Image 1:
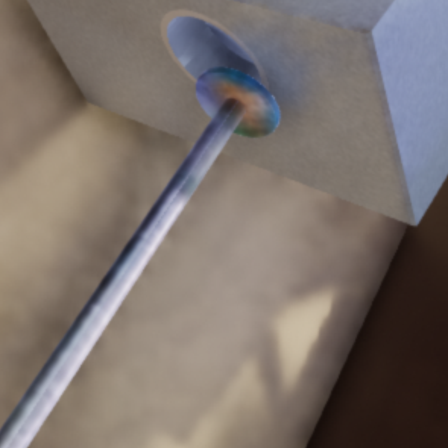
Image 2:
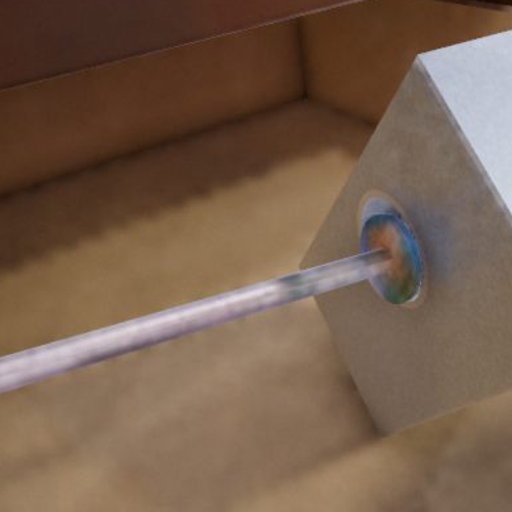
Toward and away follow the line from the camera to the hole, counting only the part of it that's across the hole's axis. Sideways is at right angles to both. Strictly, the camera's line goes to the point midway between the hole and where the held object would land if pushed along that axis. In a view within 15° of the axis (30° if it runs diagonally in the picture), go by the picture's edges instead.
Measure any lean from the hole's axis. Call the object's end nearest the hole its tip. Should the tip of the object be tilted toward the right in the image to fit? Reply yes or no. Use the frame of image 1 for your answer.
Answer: yes
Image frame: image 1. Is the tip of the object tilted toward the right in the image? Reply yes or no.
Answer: no
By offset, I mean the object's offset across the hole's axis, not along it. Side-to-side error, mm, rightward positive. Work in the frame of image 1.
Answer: 9.4 mm
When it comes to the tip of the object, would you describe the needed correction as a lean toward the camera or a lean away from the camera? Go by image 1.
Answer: Toward
